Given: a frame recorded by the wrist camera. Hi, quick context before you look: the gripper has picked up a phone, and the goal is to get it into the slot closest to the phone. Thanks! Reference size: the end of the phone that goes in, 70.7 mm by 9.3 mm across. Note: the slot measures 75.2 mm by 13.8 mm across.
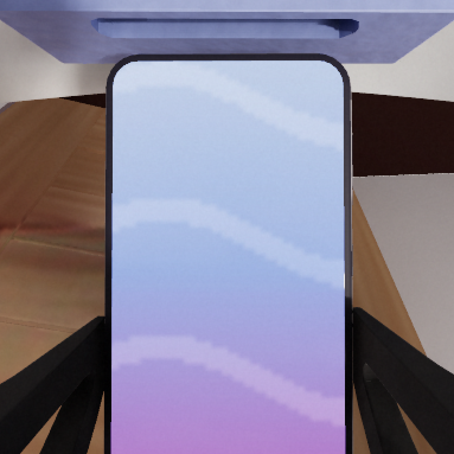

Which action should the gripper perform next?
It's lined up and straight, so slide it straight in.
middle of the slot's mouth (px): [227, 29]
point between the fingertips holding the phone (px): [229, 328]
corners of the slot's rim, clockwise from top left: [85, 18], [364, 19], [348, 38], [103, 38]
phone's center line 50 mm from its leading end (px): [228, 227]
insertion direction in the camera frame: [-0.01, -1.00, 0.03]
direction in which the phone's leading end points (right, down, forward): [0.00, -1.00, 0.02]
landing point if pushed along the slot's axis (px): [229, 31]
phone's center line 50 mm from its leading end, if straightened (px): [230, 227]
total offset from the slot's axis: 1.6 mm
